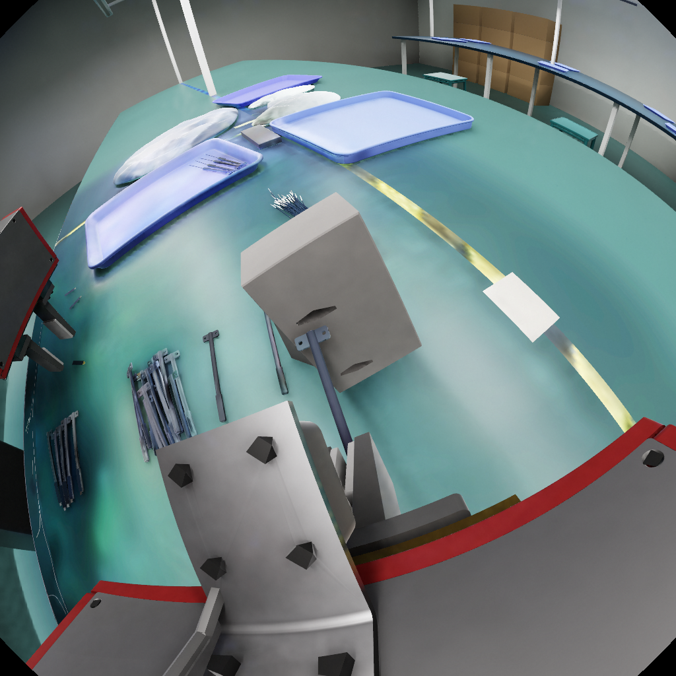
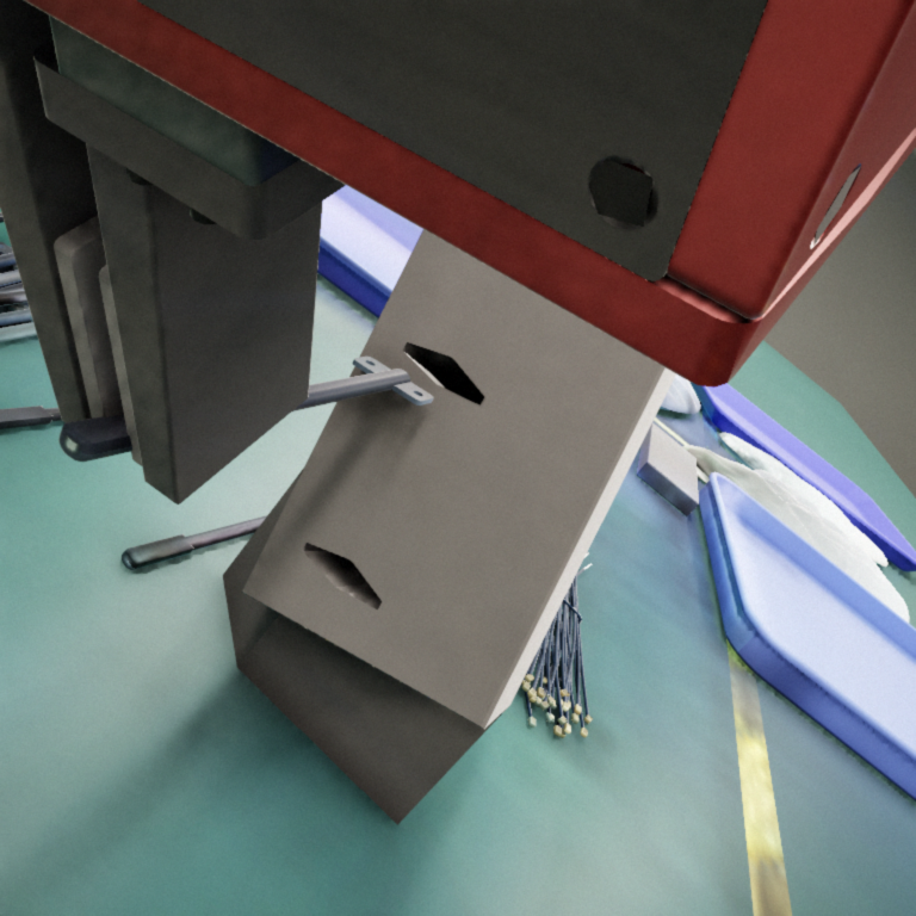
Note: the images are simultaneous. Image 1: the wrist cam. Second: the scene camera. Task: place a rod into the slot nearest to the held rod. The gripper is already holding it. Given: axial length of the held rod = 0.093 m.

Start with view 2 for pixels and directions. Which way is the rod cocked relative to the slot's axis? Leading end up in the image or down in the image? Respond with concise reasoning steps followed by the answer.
Leading end at x=401, y=377
50 mm back along its center line: x=263, y=405
If it were straight, that would be at x=326, y=324
The difference has a component of 74.4 px down in the image
At about 5.8 px/mm, that's 74.4 / 5.8 = 12.8 mm
Its tail end leans asin(12.8 / 50) = 15° that way, so its leading end points up in the image
So: Up
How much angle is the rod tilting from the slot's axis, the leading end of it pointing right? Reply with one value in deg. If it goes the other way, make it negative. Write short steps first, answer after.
Leading end at x=401, y=377
50 mm back along its center line: x=263, y=405
If it were straight, that would be at x=326, y=324
The difference has a component of 68.2 px left
At about 5.59 px/mm, that's 68.2 / 5.59 = 12.2 mm
Its tail end leans asin(12.2 / 50) = 14° that way, so its leading end points right
So: 14
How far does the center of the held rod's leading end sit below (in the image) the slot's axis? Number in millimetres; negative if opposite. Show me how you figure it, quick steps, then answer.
Leading end at x=401, y=377, slot at x=444, y=371
Gap along the axis ≈ 2.4 mm
Pushed straight in, it lands at x=404, y=379
Its miss has a component of 6.7 px down in the image
Scale that way ≈ 4.54 px/mm
Offset = 6.7 / 4.54 = 1.5 mm
So: 1.5
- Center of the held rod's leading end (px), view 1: x=310, y=332
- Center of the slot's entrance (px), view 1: x=315, y=315
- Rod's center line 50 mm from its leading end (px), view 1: x=341, y=425
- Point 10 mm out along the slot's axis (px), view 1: x=320, y=327
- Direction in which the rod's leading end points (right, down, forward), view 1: [-0.32, -0.84, 0.45]
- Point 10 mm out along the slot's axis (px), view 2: x=434, y=362
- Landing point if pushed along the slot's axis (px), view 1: x=309, y=329
